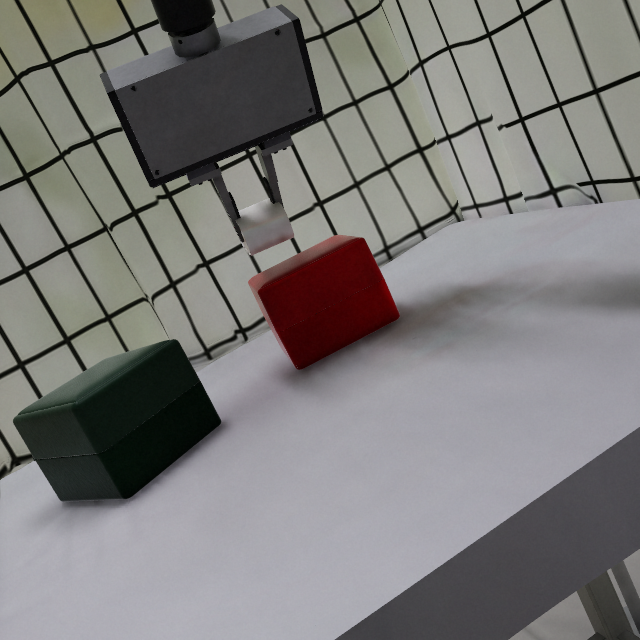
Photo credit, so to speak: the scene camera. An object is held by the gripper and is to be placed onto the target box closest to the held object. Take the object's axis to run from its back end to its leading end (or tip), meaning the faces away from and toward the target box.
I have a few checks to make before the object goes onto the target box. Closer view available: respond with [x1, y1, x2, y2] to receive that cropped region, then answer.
[150, 110, 390, 350]
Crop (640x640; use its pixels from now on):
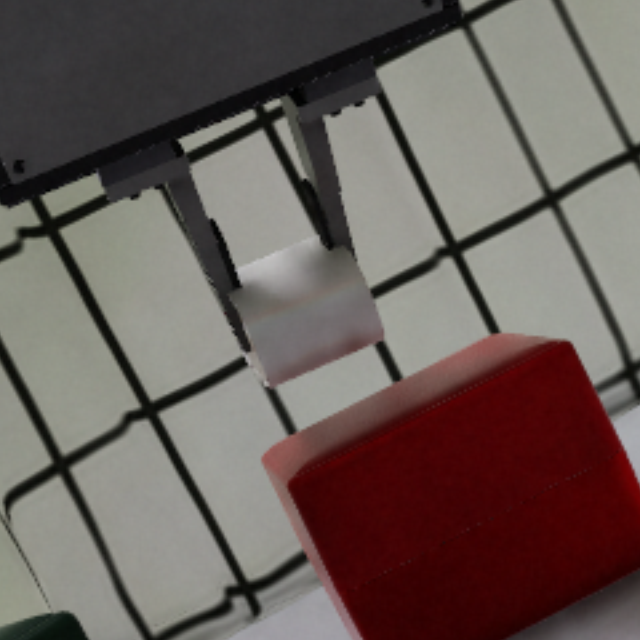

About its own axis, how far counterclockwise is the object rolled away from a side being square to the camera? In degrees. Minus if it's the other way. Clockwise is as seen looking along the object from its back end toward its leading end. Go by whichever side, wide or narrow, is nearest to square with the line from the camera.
6

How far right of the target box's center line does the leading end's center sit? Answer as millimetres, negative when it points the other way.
-20.6

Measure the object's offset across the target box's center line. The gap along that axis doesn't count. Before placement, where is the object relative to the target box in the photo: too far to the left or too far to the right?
It's too far to the left.

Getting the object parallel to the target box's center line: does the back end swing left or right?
left

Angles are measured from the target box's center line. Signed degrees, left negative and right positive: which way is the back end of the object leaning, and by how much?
+5°

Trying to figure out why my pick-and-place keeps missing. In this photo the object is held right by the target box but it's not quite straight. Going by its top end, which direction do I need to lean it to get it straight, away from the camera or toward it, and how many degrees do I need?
Away from the camera, 9°

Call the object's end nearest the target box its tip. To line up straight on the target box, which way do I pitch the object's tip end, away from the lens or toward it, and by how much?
Toward the lens, 9°
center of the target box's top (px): (401, 392)
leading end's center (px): (315, 356)
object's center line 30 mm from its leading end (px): (283, 275)
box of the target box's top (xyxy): [277, 333, 540, 460]
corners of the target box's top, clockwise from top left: (277, 439), (486, 333), (540, 340), (302, 460)
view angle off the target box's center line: 83°
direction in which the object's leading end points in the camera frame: [0.34, 0.87, 0.35]
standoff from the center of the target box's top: 22.5 mm
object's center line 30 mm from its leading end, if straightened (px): (276, 277)
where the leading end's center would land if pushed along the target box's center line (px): (344, 414)
